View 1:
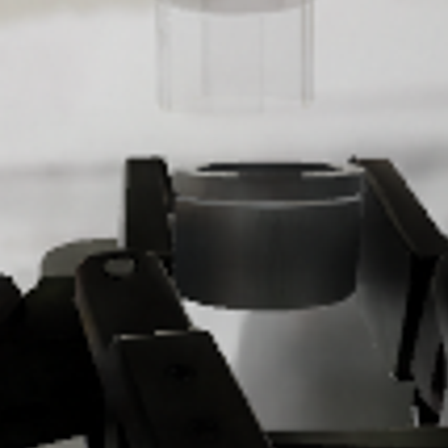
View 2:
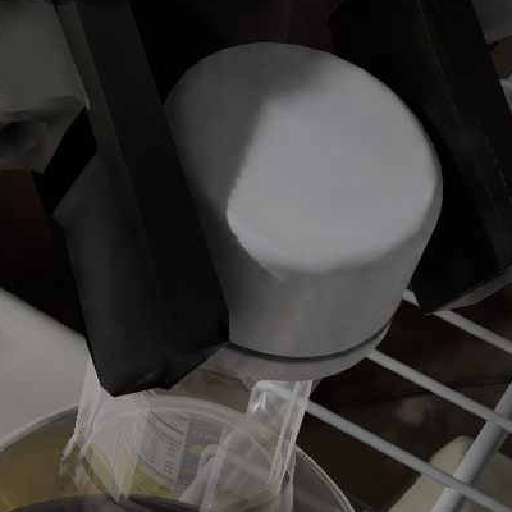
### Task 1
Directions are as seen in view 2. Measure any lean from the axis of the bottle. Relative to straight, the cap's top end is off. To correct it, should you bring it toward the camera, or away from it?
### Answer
away
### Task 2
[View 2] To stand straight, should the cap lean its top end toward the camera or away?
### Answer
away
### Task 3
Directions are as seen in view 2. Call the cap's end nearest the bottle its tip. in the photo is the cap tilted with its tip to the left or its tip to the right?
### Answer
left
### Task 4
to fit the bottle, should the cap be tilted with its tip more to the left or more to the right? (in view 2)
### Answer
right
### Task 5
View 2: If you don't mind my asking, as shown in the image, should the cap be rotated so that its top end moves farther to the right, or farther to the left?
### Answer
Its top end should move 6° farther to the left.
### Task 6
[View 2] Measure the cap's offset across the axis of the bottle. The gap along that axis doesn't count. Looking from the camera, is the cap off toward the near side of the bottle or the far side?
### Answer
Far side
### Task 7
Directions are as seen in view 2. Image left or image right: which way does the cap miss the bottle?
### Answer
Image right
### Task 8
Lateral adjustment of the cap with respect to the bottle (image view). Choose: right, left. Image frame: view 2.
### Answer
Left
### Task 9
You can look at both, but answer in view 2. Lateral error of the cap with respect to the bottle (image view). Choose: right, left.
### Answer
Right
